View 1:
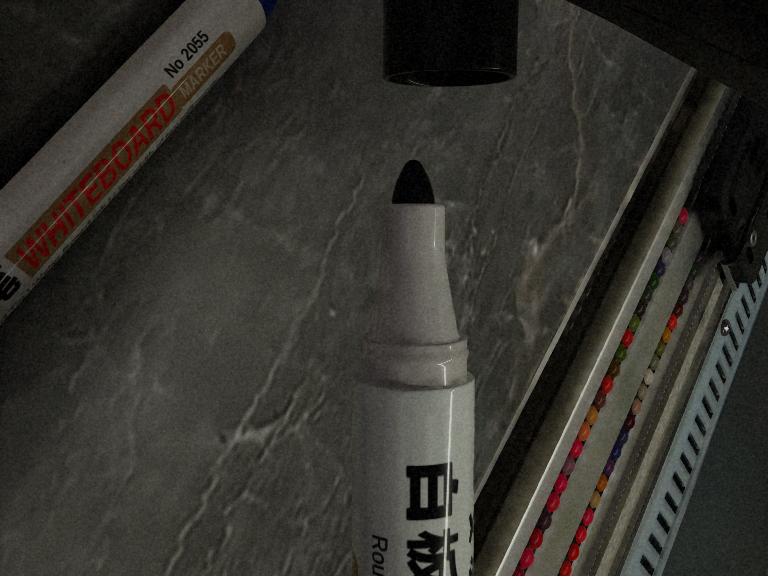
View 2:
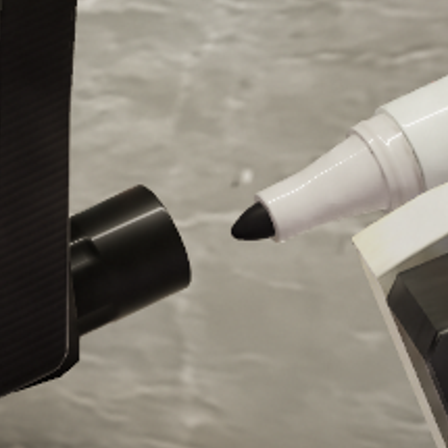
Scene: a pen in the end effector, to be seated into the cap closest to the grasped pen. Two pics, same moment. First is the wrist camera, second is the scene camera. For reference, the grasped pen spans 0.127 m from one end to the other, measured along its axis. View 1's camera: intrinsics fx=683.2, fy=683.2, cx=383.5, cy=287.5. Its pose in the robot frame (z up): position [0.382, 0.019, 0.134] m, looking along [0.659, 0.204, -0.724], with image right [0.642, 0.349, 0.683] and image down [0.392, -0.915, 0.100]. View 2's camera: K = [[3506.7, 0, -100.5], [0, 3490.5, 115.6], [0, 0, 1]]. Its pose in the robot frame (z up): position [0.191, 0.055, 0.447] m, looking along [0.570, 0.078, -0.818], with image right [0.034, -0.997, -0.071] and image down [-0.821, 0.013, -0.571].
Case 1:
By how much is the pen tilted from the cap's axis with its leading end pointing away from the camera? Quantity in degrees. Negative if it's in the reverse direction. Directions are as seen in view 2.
4
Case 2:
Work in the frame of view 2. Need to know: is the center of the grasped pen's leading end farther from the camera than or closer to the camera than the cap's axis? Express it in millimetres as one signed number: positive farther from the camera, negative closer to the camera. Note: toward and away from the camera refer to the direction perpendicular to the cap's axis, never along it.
1.1
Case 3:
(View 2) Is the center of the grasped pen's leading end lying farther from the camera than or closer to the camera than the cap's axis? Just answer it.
Farther
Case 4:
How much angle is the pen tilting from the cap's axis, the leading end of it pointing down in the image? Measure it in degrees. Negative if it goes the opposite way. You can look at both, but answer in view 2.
-1
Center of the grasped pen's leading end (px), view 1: [413, 159]
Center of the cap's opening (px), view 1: [448, 78]
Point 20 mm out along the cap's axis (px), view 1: [446, 266]
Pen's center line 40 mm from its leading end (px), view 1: [412, 516]
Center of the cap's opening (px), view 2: [162, 235]
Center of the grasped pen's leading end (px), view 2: [231, 234]
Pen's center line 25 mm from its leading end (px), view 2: [408, 153]
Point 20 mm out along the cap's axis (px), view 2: [302, 169]
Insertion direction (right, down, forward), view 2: [-0.88, 0.41, -0.23]
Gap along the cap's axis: 8.4 mm
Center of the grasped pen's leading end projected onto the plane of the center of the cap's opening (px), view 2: [173, 262]
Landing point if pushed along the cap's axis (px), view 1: [413, 79]
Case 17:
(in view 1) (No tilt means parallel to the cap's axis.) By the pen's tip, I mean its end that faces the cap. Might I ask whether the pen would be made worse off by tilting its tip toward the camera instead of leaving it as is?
No
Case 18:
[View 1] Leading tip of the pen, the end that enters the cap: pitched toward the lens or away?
Away
